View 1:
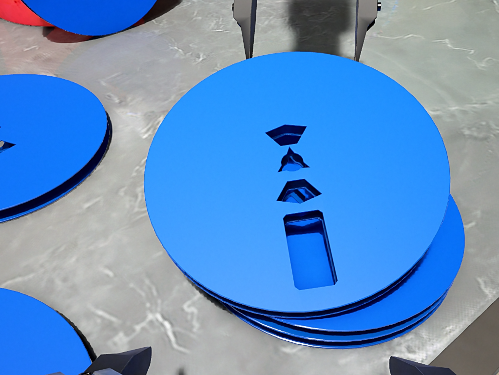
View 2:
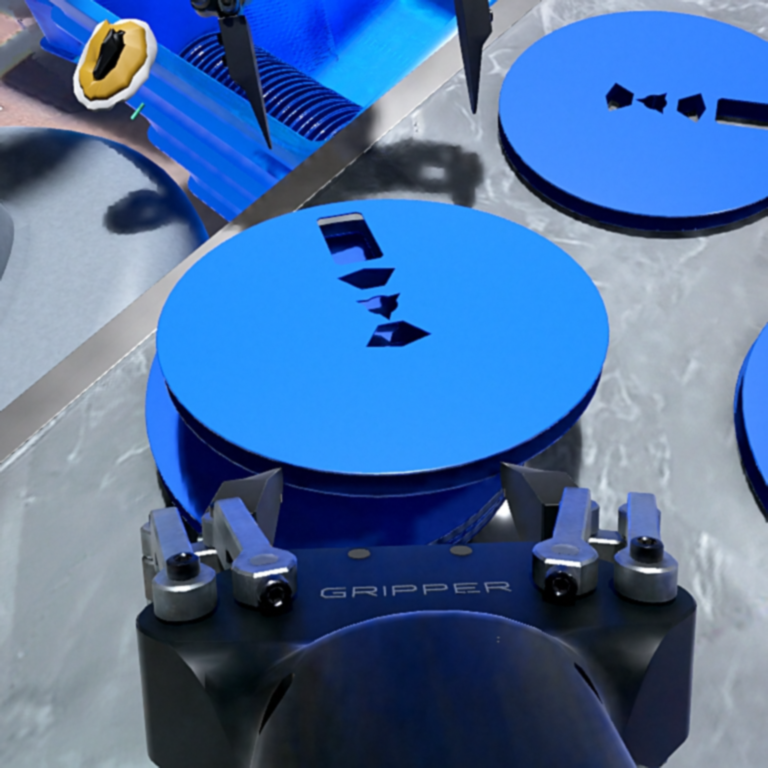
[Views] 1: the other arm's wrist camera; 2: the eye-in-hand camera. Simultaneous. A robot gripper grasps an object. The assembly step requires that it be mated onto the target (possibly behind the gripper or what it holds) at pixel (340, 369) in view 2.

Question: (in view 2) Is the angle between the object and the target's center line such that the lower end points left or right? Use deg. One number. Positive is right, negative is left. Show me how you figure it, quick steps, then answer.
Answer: Lower end at (382, 327)
10 mm back along its center line: (381, 307)
If it were straight, that would be at (380, 313)
The difference has a component of 2.8 px right
At about 2.48 px/mm, that's 2.8 / 2.48 = 1.1 mm
Its tail end leans asin(1.1 / 10) = 6° that way, so its lower end points left
Final answer: -6
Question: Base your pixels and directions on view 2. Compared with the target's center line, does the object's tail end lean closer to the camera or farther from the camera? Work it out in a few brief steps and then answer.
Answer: Lower end at (382, 327)
10 mm back along its center line: (381, 307)
If it were straight, that would be at (380, 313)
The difference has a component of 5.5 px farther from the camera
At about 1.99 px/mm, that's 5.5 / 1.99 = 2.8 mm
Its tail end leans asin(2.8 / 10) = 16° that way, so its lower end points closer to the camera
Final answer: farther
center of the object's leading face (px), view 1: (292, 172)
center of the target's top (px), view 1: (321, 206)
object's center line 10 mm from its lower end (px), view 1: (292, 163)
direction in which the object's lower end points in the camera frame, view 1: [0.09, 0.50, 0.86]
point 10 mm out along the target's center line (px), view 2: (337, 357)
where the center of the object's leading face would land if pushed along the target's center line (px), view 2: (387, 363)
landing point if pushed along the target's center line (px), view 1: (289, 204)
